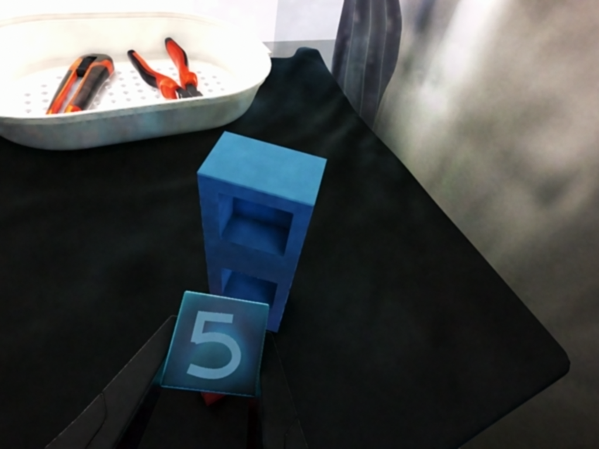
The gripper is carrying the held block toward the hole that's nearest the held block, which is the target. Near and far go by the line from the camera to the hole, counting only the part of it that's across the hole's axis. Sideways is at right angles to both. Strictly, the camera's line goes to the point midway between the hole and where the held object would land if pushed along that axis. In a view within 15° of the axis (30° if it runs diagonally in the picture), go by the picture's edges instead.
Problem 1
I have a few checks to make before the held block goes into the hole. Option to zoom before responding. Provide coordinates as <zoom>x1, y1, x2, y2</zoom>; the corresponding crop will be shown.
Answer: <zoom>100, 100, 390, 390</zoom>
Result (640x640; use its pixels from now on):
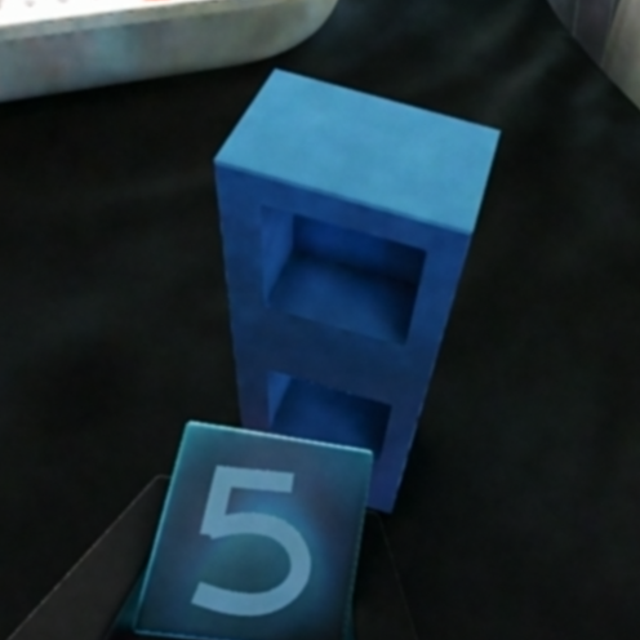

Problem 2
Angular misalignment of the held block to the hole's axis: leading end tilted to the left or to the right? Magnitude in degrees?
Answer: 10.8° left

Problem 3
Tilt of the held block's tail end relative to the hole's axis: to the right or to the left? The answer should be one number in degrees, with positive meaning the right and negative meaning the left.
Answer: 10.8

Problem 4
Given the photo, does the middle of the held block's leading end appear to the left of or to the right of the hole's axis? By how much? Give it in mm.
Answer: 1.8 mm right

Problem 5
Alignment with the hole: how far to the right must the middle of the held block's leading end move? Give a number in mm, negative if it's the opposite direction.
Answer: -1.8

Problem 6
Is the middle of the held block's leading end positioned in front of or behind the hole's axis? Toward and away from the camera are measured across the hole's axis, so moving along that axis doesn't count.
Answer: Behind

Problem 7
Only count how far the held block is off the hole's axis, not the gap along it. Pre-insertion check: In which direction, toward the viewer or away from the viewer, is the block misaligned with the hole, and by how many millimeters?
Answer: Away from the viewer, 6.5 mm

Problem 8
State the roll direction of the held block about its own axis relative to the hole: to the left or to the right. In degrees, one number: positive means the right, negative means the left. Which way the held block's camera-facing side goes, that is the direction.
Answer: 7.7

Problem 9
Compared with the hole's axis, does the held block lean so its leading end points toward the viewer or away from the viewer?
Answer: Toward

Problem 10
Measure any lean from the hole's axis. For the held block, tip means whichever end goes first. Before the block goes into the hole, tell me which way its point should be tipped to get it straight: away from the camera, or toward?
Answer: Away

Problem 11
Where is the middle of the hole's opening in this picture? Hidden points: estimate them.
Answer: (338, 280)

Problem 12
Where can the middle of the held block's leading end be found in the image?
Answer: (278, 451)

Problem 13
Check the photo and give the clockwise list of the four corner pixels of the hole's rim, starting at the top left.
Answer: (259, 203), (426, 250), (405, 346), (264, 306)

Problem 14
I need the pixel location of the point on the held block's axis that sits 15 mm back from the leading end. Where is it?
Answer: (259, 540)

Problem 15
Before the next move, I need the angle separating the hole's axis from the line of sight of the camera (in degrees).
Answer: 52.7

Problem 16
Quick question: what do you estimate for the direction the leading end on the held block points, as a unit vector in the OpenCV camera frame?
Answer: [0.11, -0.90, 0.43]

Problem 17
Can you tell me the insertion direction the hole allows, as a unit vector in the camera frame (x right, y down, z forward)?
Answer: [0.22, -0.73, 0.65]

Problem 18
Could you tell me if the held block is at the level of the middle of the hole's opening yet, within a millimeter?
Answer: No

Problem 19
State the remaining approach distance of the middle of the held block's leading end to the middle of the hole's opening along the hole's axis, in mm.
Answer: 35.5 mm

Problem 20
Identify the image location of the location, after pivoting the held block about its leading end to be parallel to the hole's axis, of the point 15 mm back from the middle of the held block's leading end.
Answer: (245, 533)

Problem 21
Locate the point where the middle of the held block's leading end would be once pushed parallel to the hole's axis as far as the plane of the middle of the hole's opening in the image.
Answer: (339, 301)
